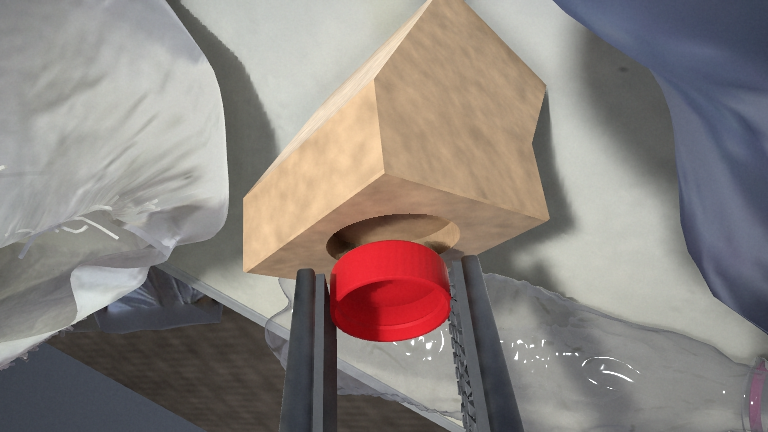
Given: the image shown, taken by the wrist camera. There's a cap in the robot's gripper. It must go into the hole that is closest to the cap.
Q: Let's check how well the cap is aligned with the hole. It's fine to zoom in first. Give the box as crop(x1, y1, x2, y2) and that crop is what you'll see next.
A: crop(250, 120, 520, 390)
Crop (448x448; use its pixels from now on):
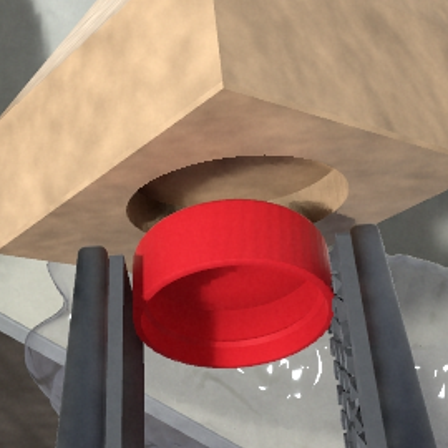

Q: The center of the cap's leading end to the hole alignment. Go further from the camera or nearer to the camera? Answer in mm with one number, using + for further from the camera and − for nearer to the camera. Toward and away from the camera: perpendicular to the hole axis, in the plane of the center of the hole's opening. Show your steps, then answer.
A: Leading end at (230, 255), hole at (238, 203)
Gap along the axis ≈ 8.8 mm
Pushed straight in, it lands at (224, 203)
Its miss has a component of 1.5 px nearer to the camera
Scale that way ≈ 2.37 px/mm
Offset = 1.5 / 2.37 = 0.6 mm
Answer: +0.6

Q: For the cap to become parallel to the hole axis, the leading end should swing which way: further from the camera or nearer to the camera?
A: Nearer
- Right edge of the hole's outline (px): (349, 191)
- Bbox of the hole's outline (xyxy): [126, 155, 349, 243]
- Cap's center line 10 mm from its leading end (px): (234, 310)
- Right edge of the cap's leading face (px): (326, 246)
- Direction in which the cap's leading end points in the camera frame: [-0.06, -0.75, 0.66]
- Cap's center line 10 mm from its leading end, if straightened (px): (236, 317)
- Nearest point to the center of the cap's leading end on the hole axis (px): (244, 255)
